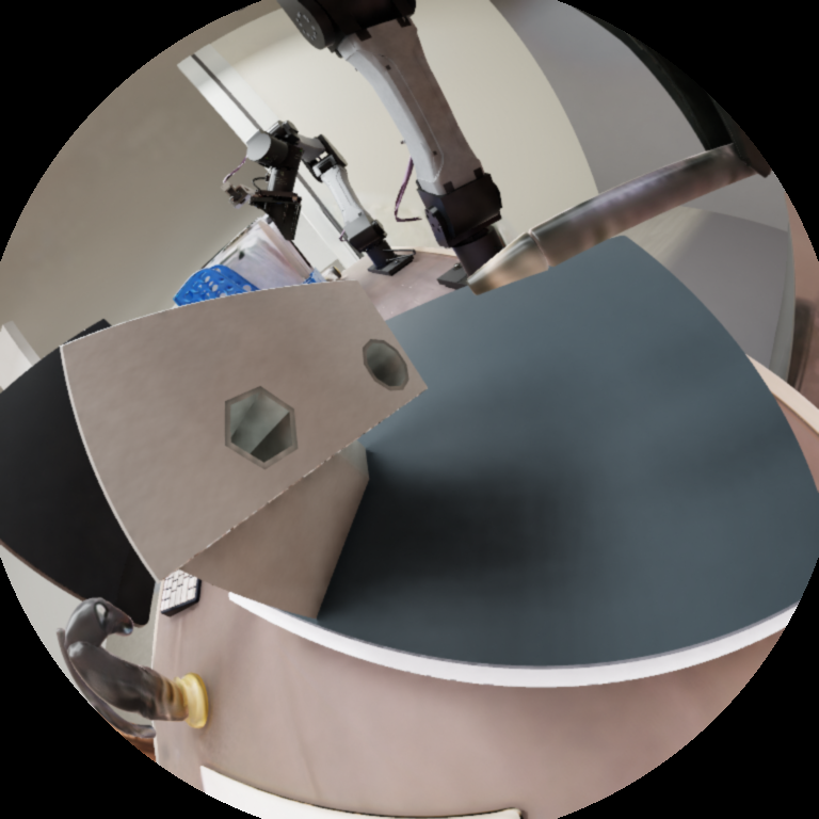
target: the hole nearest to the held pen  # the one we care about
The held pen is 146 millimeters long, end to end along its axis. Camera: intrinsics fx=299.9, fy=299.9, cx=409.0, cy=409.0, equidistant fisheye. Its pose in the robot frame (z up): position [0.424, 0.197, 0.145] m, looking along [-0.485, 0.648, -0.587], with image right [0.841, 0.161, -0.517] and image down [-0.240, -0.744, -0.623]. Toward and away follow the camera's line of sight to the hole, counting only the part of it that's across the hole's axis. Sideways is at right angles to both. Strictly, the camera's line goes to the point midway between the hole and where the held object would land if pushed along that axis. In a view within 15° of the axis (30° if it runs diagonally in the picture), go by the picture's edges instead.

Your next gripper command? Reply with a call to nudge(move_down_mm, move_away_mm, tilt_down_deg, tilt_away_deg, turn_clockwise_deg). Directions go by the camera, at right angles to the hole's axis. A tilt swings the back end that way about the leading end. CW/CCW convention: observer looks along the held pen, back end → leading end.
nudge(2.6, -2.2, -5, -9, 0)
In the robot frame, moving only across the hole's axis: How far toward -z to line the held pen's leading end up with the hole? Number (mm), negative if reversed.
1.6
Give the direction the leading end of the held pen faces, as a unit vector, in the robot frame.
[-0.99, -0.12, -0.12]
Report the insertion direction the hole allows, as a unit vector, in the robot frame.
[-0.97, 0.00, -0.26]
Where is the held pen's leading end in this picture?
(470, 288)
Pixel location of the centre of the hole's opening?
(386, 364)
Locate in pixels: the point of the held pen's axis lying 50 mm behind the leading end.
(650, 195)
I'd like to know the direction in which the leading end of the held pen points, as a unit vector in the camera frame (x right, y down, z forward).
[-0.78, 0.40, 0.47]
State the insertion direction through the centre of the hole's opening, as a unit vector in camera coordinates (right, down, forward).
[-0.68, 0.39, 0.62]
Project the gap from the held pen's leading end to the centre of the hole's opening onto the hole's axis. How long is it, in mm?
30.0 mm
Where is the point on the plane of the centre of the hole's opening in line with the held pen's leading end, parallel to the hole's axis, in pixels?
(384, 353)
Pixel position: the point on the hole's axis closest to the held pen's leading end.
(475, 298)
